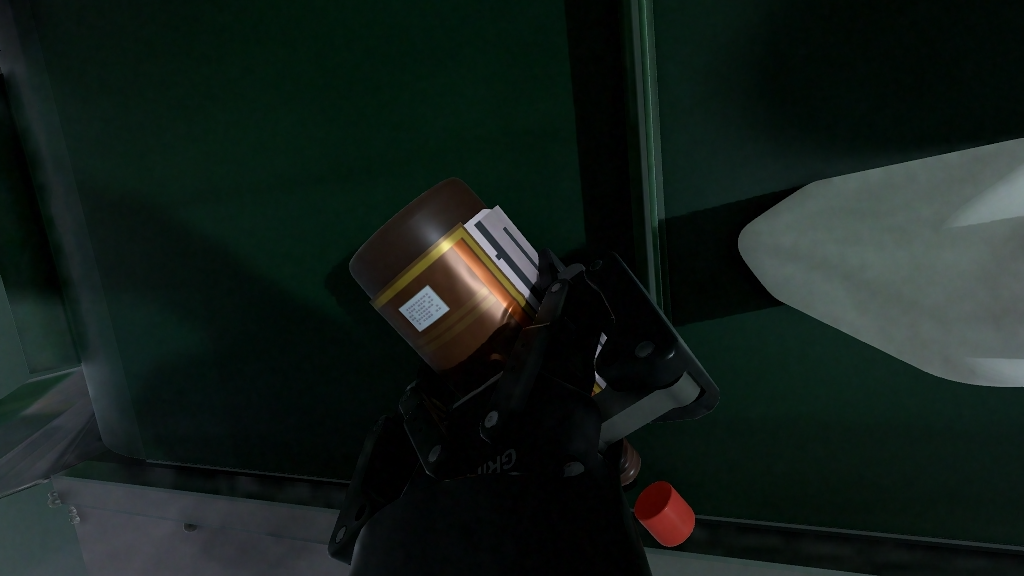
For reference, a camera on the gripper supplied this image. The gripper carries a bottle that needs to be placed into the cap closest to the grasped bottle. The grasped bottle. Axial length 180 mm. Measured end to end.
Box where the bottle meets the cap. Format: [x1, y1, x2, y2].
[550, 410, 700, 560]
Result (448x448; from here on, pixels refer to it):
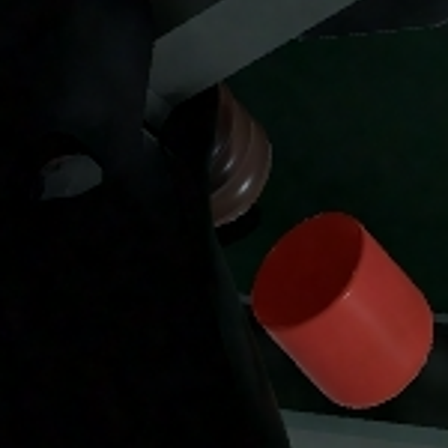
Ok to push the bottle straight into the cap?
No. Swing the bottle's rear end 14° farther from the camera, pivoting on its leading end. Move the bottle 8.8 mm farther from the camera. Then guide it straight in.
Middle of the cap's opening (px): [305, 268]
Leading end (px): [220, 175]
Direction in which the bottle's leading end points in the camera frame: [0.64, 0.74, 0.19]
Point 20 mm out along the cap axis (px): [235, 189]
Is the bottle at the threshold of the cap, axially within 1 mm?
No
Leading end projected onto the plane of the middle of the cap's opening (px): [323, 290]
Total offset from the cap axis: 8.8 mm
